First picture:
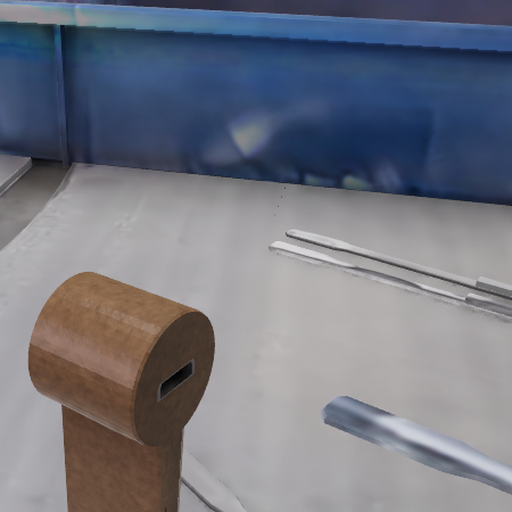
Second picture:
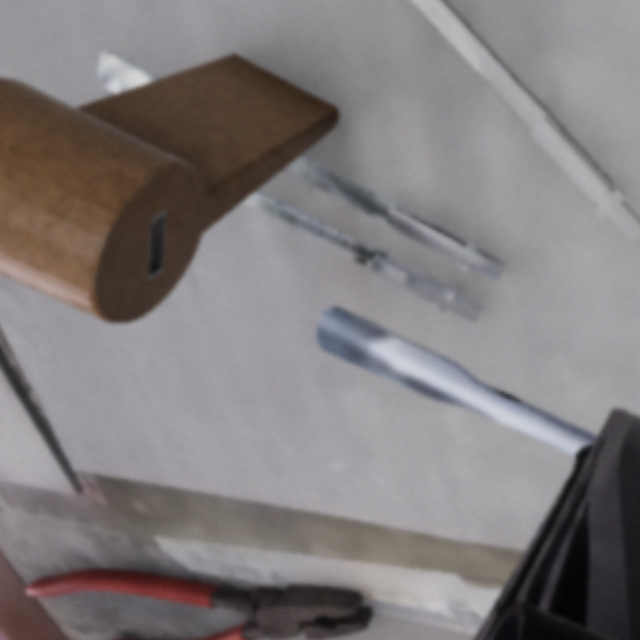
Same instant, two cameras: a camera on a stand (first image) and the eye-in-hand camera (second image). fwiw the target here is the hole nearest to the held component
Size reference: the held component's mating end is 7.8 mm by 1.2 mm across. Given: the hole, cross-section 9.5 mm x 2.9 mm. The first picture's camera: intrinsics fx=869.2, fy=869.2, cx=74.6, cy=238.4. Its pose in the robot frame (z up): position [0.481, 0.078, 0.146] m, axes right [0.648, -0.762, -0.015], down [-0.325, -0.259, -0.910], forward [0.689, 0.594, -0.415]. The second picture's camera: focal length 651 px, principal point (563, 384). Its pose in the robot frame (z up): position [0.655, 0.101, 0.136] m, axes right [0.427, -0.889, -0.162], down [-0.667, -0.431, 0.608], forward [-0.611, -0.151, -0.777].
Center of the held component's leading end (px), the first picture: (327, 405)
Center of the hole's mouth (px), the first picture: (176, 379)
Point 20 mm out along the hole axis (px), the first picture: (282, 424)
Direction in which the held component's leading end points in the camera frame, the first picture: [-0.76, -0.26, 0.59]
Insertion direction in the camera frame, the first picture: [-0.76, -0.26, 0.59]
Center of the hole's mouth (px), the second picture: (157, 246)
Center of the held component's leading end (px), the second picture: (319, 324)
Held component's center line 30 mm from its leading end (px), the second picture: (513, 414)
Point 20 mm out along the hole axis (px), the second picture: (291, 309)
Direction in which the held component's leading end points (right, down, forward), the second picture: [-0.89, -0.42, -0.16]
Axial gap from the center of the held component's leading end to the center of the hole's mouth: 25.5 mm
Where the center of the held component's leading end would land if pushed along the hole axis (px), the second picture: (137, 239)
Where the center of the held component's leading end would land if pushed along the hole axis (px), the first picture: (188, 350)
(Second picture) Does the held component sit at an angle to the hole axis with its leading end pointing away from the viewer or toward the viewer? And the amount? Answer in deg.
0°
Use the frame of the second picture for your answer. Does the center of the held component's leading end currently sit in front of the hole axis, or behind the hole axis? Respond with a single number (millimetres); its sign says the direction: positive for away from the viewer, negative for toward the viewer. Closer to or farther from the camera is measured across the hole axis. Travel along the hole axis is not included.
-5.4
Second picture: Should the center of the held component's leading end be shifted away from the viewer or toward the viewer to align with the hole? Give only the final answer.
Away
